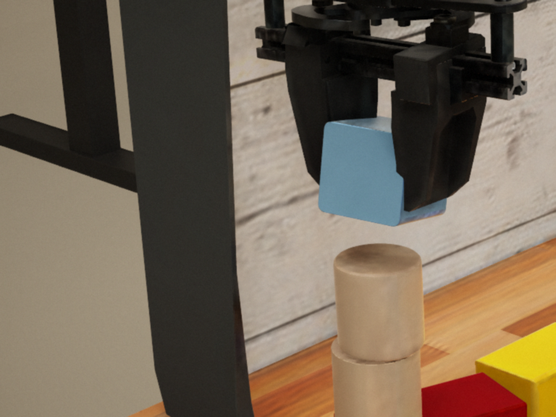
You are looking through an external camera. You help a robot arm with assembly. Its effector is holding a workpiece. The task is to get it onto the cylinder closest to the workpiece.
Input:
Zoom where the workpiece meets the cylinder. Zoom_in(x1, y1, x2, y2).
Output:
zoom_in(230, 50, 470, 290)
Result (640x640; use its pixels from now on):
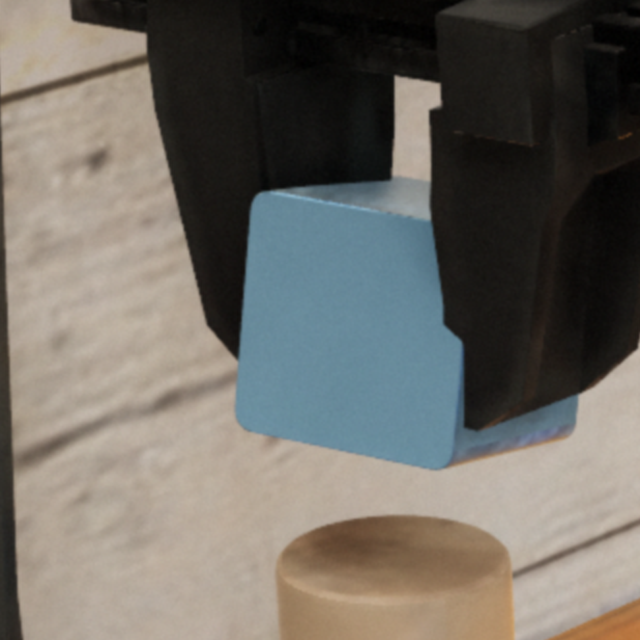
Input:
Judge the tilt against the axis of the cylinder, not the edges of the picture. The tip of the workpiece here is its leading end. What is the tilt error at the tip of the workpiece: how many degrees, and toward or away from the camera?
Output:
9.0° toward the camera
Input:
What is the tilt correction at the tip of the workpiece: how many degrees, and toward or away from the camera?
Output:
9.0° away from the camera
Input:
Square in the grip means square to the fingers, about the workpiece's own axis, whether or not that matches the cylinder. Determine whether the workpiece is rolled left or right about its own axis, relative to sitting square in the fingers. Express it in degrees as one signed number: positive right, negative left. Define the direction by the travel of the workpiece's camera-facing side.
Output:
7.6
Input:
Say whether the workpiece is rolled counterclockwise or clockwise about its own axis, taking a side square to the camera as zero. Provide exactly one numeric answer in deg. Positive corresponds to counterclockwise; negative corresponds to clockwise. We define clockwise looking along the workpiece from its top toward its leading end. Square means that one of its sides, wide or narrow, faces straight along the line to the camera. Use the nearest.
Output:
-30.5
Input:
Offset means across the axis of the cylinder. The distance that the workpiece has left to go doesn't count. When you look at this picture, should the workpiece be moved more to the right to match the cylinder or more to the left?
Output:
left
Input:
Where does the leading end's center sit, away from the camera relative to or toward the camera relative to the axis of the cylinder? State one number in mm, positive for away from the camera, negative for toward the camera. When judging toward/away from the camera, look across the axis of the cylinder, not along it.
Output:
-2
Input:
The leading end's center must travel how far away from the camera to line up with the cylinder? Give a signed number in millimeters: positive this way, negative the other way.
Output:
2
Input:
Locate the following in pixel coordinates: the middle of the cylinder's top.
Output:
(392, 552)
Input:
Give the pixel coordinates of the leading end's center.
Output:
(404, 436)
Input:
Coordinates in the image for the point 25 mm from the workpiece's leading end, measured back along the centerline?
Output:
(423, 230)
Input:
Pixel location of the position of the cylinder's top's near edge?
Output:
(393, 597)
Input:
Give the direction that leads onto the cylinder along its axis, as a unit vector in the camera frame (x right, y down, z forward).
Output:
[0.06, 0.94, 0.34]
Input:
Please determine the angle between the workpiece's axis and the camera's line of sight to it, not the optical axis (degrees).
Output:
78.9°
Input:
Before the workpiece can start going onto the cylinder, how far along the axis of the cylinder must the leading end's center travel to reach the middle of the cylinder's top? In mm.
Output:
16 mm
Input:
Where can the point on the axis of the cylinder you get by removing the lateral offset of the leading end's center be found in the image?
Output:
(387, 431)
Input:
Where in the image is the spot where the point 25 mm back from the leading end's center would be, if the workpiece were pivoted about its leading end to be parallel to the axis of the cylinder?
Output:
(397, 237)
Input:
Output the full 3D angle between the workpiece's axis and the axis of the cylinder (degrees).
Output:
11.5°
